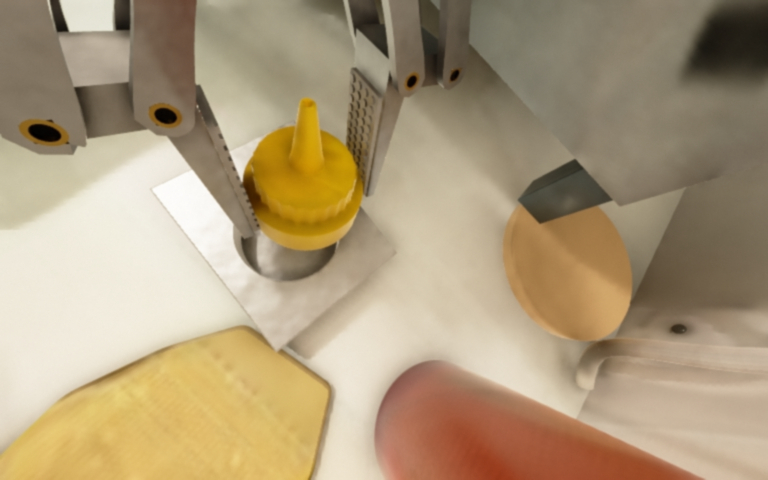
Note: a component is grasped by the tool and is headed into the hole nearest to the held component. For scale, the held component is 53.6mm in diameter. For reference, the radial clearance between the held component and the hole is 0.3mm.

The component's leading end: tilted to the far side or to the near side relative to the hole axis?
near side
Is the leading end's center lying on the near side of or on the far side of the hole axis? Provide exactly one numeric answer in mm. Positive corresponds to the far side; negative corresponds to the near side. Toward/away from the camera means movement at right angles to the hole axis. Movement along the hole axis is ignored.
11.9
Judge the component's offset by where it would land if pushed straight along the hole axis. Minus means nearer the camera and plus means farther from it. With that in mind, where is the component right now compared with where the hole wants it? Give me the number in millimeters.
+11.9 mm
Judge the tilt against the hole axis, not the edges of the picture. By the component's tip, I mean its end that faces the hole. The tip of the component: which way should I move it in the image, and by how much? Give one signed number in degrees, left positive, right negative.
-2°
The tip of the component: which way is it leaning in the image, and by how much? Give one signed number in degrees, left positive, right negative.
2°
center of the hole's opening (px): [289, 230]
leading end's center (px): [306, 203]
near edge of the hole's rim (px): [296, 280]
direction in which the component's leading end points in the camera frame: [-0.28, 0.35, 0.89]
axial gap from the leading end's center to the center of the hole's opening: 6.4 mm
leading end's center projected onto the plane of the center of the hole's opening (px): [306, 207]
